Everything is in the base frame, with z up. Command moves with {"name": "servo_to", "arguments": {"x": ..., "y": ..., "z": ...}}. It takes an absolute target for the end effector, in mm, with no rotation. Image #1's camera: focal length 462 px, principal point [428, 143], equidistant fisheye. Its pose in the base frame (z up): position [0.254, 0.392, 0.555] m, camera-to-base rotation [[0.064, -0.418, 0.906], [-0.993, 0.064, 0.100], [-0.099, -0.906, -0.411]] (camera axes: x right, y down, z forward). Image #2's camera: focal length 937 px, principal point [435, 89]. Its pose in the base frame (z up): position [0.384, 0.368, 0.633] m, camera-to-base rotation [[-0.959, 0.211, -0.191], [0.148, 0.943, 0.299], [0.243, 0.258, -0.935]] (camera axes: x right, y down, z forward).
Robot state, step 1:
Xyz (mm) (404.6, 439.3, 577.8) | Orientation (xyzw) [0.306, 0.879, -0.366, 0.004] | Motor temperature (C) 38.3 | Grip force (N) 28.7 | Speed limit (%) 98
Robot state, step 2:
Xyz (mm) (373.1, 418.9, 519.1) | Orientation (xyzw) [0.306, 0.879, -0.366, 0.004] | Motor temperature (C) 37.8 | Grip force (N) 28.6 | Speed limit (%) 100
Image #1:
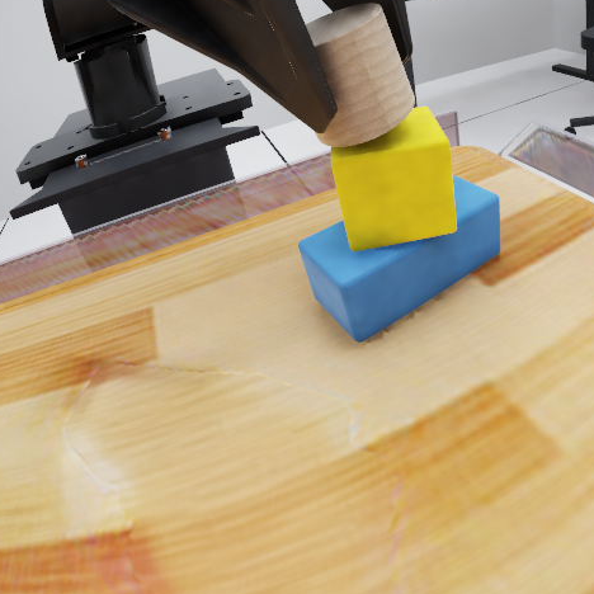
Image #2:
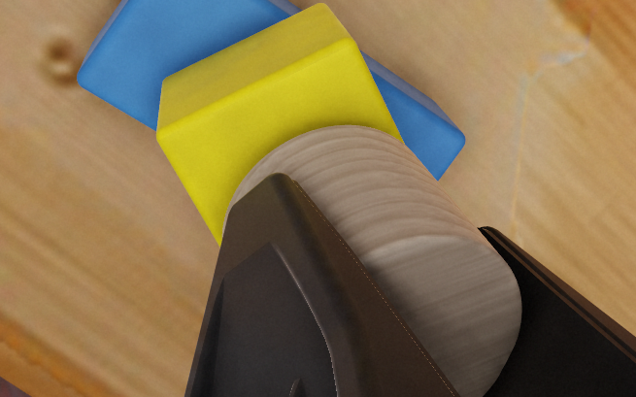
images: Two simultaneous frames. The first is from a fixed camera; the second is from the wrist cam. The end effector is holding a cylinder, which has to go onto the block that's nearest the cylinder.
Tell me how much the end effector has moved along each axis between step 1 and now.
(-31.5, -20.4, -58.7)

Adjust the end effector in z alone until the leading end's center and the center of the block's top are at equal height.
{"name": "servo_to", "arguments": {"x": 373.1, "y": 418.9, "z": 513.8}}

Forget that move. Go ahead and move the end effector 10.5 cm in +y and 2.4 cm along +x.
{"name": "servo_to", "arguments": {"x": 397.1, "y": 523.9, "z": 519.1}}
